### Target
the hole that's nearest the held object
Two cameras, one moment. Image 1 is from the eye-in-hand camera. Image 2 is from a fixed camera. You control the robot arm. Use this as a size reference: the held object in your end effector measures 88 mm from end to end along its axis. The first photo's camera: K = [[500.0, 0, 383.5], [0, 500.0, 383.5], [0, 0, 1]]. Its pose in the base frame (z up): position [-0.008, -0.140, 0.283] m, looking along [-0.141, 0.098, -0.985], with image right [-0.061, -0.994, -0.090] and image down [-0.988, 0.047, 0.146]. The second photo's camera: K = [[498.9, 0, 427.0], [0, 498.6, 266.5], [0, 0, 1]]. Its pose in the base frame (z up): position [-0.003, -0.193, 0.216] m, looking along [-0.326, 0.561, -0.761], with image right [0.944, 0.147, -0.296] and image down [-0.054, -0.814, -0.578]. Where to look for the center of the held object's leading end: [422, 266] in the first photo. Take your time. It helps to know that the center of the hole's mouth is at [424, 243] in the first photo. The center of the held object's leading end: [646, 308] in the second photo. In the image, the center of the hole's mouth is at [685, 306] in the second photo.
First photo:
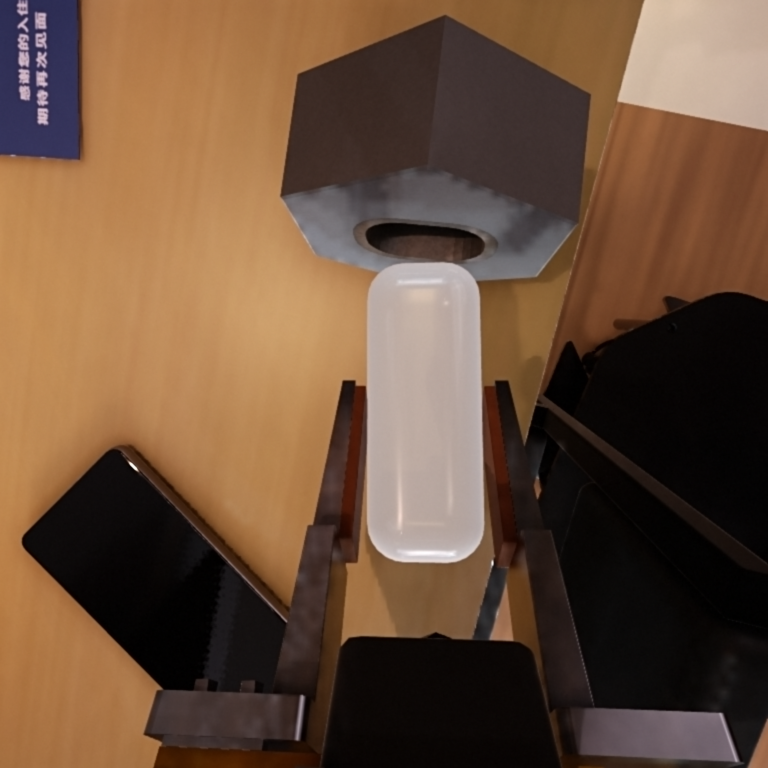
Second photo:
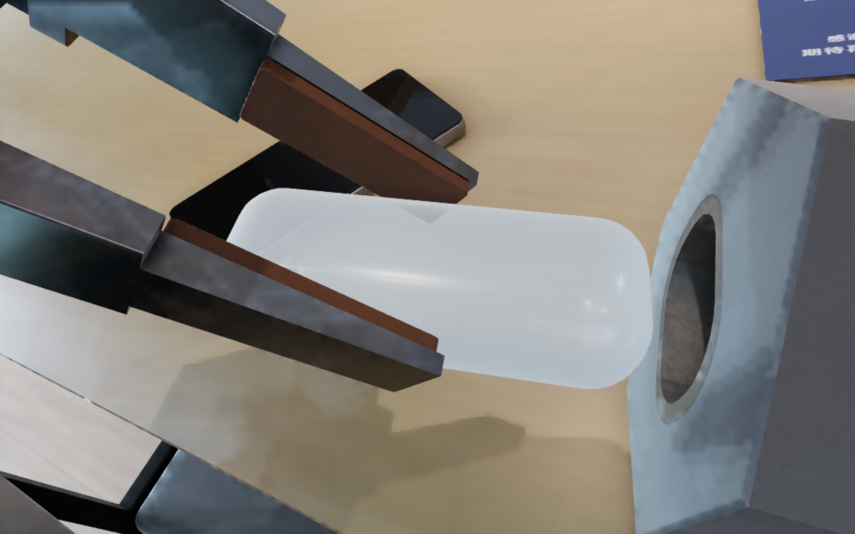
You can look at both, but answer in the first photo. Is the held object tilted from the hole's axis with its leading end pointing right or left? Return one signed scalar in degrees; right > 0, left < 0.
-7
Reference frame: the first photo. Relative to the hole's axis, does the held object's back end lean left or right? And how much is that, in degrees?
right, 7 deg
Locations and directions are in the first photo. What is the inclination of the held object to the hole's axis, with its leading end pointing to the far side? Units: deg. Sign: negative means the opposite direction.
+1
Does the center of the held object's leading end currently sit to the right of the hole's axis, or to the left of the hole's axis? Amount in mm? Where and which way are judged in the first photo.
0 mm
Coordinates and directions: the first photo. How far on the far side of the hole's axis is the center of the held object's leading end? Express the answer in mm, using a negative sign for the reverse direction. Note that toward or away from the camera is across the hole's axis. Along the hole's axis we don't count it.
+3
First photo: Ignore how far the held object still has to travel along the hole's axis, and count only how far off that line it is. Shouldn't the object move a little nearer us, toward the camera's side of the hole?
Yes
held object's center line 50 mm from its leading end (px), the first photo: [424, 429]
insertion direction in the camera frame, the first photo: [0.12, -0.99, 0.08]
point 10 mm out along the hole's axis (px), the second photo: [630, 294]
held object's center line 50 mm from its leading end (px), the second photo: [398, 278]
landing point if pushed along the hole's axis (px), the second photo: [680, 315]
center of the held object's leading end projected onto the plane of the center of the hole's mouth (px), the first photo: [425, 247]
